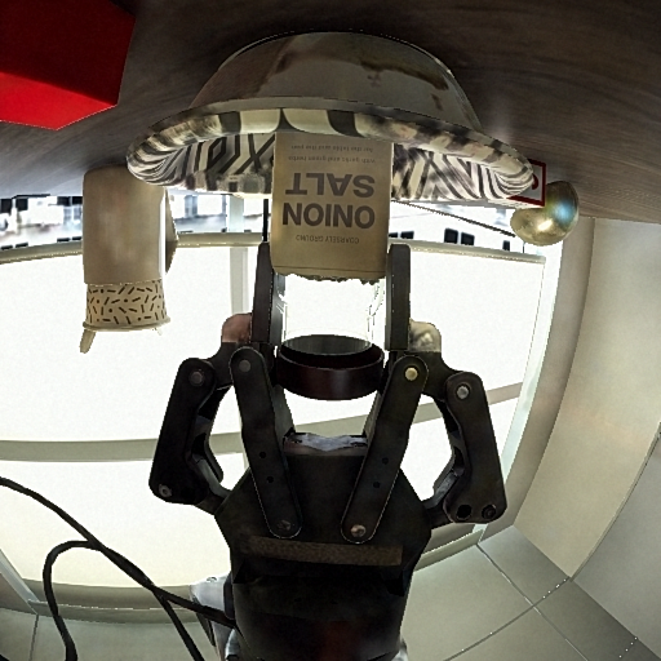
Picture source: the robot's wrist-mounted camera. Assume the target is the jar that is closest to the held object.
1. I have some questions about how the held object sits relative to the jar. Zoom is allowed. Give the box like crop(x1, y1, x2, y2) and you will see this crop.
crop(230, 270, 420, 460)
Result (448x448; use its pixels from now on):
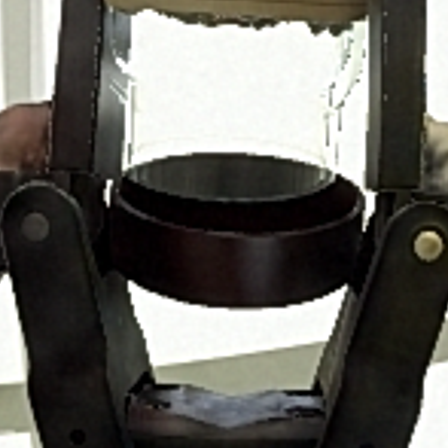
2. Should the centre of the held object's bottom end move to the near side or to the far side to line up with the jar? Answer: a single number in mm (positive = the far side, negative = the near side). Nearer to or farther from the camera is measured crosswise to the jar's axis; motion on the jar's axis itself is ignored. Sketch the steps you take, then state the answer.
Leading end at (238, 188), jar at (227, 164)
Gap along the axis ≈ 2.4 mm
Pushed straight on, it lands at (238, 174)
Its miss has a component of 9.5 px to the near side
Scale that way ≈ 1.75 px/mm
Offset = 9.5 / 1.75 = 5.4 mm
Answer: 5.4
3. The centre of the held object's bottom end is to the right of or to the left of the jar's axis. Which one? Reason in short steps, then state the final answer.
Leading end at (238, 188), jar at (227, 164)
Gap along the axis ≈ 2.4 mm
Pushed straight on, it lands at (238, 174)
Its miss has a component of 11.8 px right
Scale that way ≈ 5.77 px/mm
Offset = 11.8 / 5.77 = 2.0 mm
Answer: Right
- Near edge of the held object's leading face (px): (236, 237)
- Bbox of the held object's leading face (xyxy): [109, 151, 365, 237]
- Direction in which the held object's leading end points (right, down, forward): [0.05, -0.96, -0.27]
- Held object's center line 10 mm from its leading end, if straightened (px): (235, 241)
